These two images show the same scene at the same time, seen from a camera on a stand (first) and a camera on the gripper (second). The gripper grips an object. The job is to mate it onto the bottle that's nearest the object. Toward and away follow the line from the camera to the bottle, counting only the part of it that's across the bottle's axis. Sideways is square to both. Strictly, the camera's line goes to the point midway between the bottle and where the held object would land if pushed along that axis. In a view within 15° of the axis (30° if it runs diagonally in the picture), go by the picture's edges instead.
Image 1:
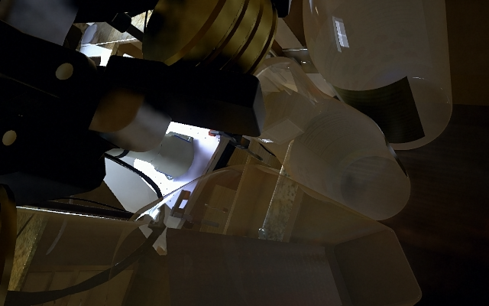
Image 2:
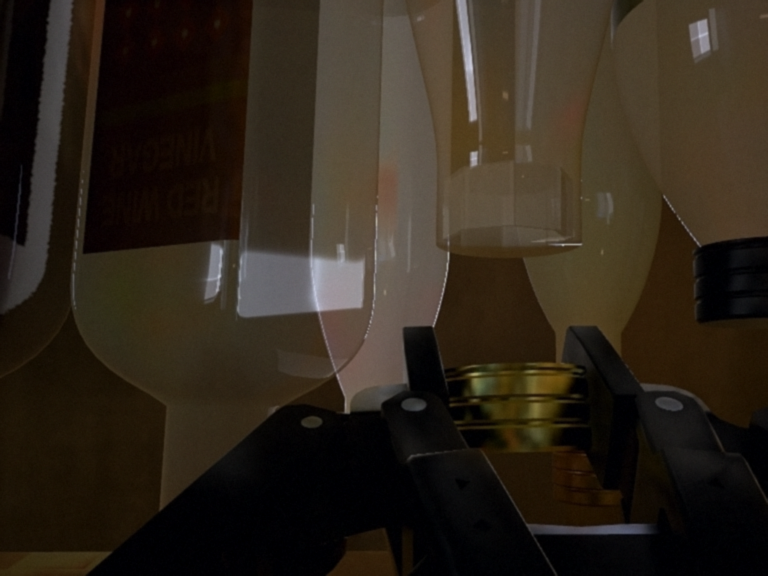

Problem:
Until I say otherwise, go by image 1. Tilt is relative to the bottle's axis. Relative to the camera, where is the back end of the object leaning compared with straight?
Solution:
Away from the camera
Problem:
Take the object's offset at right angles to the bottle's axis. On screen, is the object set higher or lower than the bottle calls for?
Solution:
higher
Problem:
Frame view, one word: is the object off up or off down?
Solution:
up
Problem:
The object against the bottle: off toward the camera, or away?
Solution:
toward the camera
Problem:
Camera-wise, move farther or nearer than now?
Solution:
Farther
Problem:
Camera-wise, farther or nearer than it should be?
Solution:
Nearer
